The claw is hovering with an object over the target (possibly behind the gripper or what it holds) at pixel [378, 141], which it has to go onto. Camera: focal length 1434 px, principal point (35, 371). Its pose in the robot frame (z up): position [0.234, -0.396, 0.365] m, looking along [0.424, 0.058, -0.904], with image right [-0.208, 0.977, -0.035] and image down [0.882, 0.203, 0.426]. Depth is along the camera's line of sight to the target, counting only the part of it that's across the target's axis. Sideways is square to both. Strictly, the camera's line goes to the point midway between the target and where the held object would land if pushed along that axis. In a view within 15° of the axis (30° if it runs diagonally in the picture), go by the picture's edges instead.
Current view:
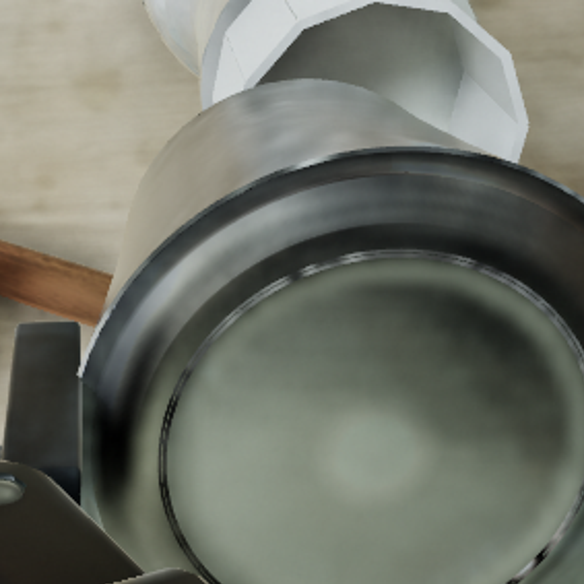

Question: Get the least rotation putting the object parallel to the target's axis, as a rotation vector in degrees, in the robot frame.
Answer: [1, 0, 0]
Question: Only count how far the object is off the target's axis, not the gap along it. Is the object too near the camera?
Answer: No
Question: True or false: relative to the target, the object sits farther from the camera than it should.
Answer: True
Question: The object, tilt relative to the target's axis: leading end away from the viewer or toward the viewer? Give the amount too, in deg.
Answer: 0.9° toward
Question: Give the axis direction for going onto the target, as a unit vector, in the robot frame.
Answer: [0.00, 0.00, -1.00]
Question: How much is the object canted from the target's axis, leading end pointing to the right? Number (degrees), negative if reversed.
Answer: -1.0
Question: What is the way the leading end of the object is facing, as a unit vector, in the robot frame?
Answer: [0.00, -0.02, -1.00]
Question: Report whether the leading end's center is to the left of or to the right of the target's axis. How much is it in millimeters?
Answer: 17 mm left
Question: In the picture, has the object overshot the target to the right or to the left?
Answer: It has overshot to the left.
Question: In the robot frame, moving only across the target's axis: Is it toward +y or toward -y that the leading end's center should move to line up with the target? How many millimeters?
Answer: 10 mm +y
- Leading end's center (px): (292, 246)
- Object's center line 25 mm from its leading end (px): (322, 317)
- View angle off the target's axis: 19.5°
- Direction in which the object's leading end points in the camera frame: [0.01, -0.43, 0.90]
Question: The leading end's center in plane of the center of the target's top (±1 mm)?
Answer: No
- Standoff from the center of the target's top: 12 mm
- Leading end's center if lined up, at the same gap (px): (394, 165)
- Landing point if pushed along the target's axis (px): (282, 218)
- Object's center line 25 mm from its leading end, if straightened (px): (317, 316)
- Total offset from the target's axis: 18 mm
